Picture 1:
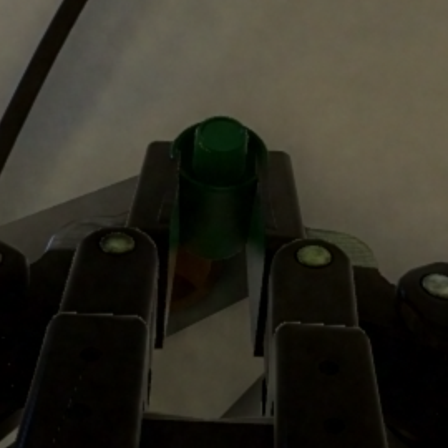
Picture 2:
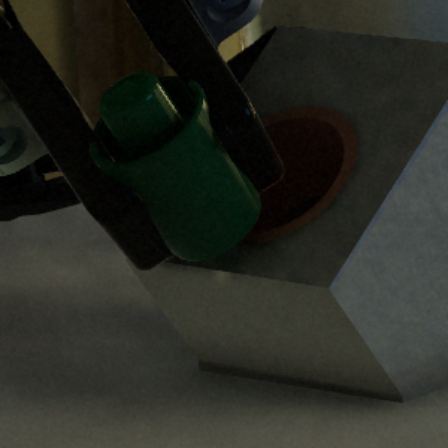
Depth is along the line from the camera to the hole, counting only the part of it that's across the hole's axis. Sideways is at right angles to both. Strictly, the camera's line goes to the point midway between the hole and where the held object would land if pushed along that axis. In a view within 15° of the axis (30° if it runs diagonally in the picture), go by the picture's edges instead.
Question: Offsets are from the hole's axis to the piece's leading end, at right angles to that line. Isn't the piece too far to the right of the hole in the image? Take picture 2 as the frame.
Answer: No
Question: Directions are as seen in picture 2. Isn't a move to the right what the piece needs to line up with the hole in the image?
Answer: Yes
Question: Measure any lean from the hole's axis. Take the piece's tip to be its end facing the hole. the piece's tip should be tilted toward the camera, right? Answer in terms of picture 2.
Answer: no
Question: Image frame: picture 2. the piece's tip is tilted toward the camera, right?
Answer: yes
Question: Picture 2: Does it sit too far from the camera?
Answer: No.
